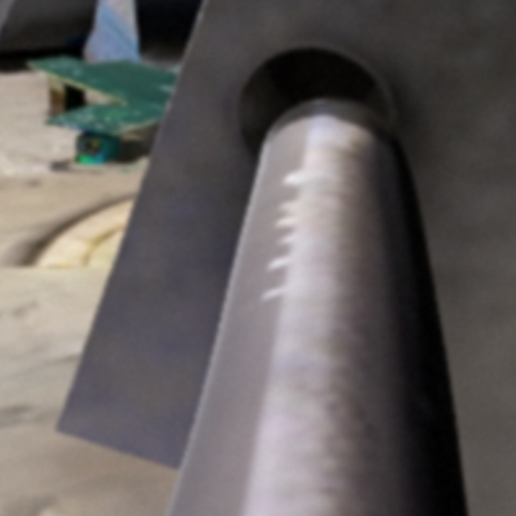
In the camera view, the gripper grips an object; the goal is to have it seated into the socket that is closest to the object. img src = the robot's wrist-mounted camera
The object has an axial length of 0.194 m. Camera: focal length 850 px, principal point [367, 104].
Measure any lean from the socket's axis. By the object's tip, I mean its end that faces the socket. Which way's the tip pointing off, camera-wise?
Toward the camera.
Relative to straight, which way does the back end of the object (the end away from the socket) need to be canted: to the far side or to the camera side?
Camera side
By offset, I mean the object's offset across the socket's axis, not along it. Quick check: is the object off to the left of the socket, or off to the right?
It's off to the right.
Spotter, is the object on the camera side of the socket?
No
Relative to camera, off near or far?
Far
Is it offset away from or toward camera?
Away
